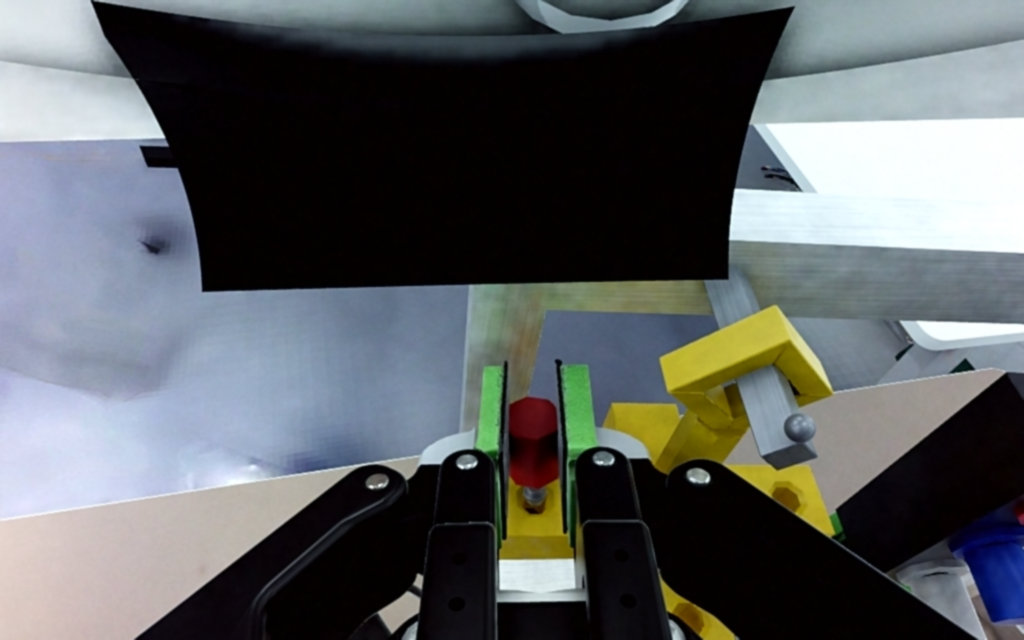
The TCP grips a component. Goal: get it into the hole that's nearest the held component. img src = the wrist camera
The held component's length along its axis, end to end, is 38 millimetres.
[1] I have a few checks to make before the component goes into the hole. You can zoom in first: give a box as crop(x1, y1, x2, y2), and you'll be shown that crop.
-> crop(480, 410, 620, 550)
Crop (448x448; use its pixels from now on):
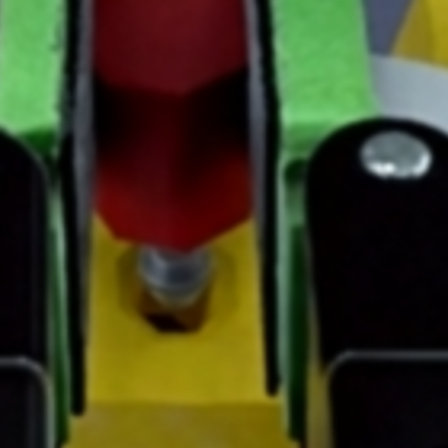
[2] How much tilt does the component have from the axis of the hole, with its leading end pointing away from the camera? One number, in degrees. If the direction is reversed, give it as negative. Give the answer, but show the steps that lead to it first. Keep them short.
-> Leading end at (176, 294)
30 mm back along its center line: (168, 84)
If it were straight, that would be at (220, 148)
The difference has a component of 50.3 px away from the camera
At about 10.15 px/mm, that's 50.3 / 10.15 = 5.0 mm
Its upper end leans asin(5.0 / 30) = 10° that way, so its leading end points toward the camera
Answer: -10
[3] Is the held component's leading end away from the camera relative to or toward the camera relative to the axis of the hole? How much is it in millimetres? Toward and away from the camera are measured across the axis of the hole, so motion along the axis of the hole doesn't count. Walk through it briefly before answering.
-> Leading end at (176, 294), hole at (177, 283)
Gap along the axis ≈ 2.0 mm
Pushed straight in, it lands at (173, 302)
Its miss has a component of 19.9 px toward the camera
Scale that way ≈ 9.54 px/mm
Offset = 19.9 / 9.54 = 2.1 mm
Answer: 2.1 mm toward
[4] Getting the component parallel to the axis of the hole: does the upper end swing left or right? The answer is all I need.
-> right
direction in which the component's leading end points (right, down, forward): [0.05, 0.79, 0.61]
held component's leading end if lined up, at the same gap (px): (180, 274)
